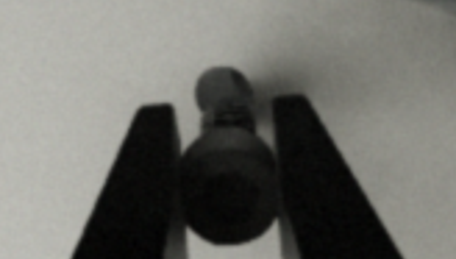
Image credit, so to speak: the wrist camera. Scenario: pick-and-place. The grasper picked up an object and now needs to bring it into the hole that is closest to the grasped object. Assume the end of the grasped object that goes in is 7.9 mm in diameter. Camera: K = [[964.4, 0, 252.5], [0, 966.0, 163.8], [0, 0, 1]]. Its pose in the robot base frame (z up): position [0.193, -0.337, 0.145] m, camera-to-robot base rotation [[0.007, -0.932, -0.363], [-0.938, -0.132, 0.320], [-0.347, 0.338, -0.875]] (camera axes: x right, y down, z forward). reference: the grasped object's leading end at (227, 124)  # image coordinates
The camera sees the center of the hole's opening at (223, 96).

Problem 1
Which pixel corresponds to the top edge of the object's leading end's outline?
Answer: (227, 97)

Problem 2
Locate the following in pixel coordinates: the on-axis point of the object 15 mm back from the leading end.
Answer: (228, 159)

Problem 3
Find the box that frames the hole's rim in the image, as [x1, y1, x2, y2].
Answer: [195, 66, 252, 126]

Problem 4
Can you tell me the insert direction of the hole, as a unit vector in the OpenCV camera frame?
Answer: [0.35, -0.34, 0.87]

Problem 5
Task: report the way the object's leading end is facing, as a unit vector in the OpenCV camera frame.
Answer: [-0.03, -0.34, 0.94]

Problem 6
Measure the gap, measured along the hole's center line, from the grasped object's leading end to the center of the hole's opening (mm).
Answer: 3

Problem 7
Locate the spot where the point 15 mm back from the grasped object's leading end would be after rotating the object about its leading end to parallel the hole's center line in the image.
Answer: (184, 159)

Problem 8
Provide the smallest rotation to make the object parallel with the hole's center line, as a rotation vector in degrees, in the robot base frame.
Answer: [-22, -1, 0]

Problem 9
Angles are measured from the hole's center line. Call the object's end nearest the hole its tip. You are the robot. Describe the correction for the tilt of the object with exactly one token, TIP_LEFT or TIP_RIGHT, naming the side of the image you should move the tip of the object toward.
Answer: TIP_RIGHT

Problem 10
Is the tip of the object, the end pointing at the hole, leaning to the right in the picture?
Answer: No

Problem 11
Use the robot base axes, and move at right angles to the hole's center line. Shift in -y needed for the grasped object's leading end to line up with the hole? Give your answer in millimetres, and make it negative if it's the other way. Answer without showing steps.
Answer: -2

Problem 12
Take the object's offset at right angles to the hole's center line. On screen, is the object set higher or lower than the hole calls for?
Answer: lower

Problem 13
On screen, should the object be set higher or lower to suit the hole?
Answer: higher

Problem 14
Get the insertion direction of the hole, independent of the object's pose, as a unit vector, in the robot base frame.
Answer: [0.00, 0.00, -1.00]

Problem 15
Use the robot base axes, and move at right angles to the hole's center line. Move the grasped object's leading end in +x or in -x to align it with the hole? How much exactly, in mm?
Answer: 3 mm +x
